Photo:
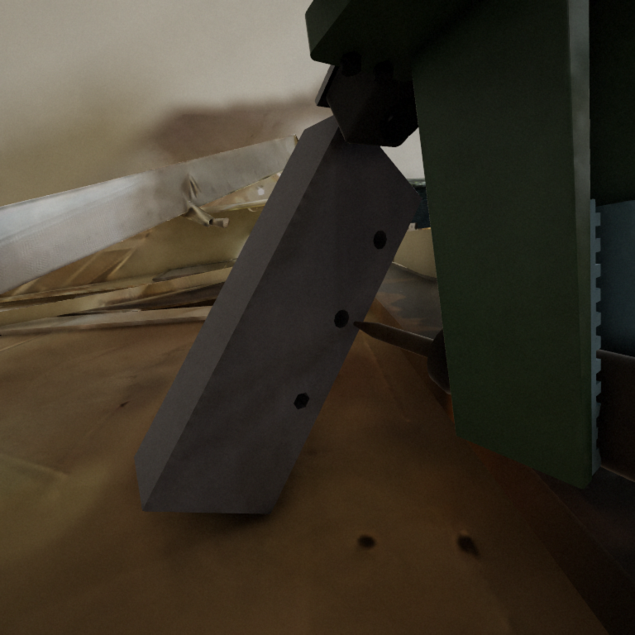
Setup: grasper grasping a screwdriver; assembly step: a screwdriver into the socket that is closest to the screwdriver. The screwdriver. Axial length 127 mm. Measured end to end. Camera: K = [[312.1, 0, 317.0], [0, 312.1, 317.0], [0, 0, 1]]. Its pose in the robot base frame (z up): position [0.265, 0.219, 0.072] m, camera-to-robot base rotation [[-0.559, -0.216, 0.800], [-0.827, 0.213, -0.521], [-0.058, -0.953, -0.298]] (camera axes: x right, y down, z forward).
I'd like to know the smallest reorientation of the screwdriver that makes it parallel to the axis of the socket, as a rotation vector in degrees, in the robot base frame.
[0, -1, 0]

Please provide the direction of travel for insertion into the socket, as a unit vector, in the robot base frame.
[1.00, 0.00, 0.00]

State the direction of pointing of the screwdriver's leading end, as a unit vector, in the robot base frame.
[1.00, -0.01, -0.01]

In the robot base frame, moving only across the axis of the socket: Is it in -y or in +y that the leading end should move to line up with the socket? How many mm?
+y, 5.7 mm

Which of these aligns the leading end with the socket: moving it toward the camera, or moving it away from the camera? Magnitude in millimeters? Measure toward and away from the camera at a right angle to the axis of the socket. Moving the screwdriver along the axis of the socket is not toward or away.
toward, 6.4 mm
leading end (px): (355,323)
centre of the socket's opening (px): (341,318)
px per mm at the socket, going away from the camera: 2.0
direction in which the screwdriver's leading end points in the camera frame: [-0.55, -0.21, 0.81]
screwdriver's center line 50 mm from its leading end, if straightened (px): (479,367)
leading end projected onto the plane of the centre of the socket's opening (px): (353,322)
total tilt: 1 degree
